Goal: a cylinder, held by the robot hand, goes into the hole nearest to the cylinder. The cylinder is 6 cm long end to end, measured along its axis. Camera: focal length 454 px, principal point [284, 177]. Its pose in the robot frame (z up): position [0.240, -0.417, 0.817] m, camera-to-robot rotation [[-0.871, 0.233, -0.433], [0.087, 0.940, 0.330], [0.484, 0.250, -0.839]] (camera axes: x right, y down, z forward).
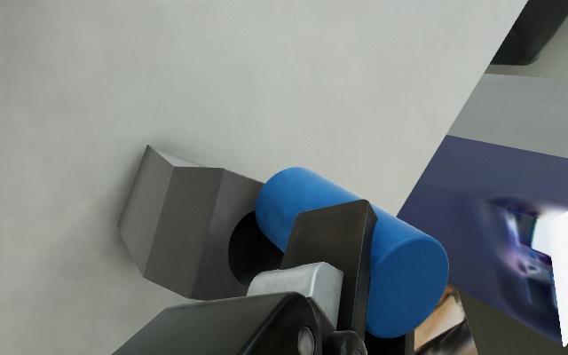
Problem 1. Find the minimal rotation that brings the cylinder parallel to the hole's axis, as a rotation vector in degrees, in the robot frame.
[12, -15, 1]

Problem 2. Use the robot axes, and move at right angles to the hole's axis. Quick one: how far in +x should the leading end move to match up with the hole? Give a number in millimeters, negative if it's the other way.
9

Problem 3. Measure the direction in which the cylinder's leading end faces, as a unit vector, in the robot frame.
[-0.02, -0.05, -1.00]

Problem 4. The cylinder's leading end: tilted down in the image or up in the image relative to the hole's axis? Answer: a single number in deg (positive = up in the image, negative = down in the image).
18

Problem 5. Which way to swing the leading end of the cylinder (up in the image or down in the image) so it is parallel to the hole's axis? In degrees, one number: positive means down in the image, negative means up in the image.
18

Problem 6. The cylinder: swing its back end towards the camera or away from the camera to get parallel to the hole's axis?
away

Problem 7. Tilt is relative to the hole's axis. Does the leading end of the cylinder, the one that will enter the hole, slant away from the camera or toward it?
away

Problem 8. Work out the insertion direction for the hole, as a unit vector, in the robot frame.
[0.24, 0.16, -0.96]

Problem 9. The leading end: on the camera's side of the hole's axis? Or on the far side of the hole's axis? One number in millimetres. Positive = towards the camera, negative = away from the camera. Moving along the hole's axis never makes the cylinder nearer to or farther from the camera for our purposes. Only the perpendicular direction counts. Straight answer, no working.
-1

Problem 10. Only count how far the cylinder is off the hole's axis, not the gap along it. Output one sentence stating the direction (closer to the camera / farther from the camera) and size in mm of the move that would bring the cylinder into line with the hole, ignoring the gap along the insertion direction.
Move it 1 mm closer to the camera.
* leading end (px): [291, 204]
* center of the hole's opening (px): [262, 248]
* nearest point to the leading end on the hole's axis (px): [279, 252]
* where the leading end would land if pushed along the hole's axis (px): [273, 202]
